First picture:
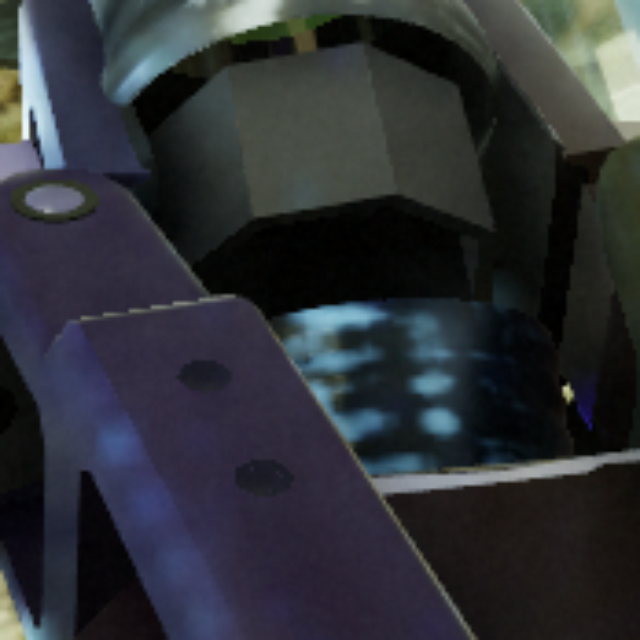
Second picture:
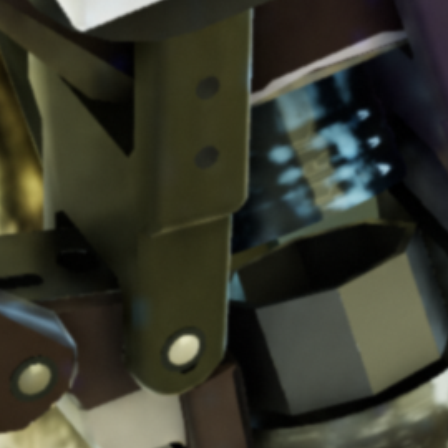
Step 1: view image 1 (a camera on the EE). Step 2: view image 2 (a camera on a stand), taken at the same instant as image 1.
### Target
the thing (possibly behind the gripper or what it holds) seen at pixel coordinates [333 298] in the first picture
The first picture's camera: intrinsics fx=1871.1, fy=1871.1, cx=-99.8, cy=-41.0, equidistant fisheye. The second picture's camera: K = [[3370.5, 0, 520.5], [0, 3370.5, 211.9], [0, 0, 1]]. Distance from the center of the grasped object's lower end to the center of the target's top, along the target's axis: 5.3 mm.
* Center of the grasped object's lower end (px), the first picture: (346, 380)
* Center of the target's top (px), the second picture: (314, 262)
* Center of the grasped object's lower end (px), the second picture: (284, 220)
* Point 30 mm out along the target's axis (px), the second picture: (235, 33)
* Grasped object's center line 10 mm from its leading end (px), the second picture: (254, 144)
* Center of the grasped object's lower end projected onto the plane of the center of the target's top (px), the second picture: (298, 260)
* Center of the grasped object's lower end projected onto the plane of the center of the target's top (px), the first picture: (335, 321)

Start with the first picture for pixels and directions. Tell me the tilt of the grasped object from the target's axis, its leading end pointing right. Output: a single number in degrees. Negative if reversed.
3

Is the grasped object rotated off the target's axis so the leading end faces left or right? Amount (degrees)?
Right, 3°

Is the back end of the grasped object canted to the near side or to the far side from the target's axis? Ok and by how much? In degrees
Far side, 10°

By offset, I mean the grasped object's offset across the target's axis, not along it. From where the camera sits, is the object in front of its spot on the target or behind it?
behind

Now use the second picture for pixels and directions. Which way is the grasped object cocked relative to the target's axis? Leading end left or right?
Right

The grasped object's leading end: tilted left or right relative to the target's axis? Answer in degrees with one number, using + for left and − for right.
-3
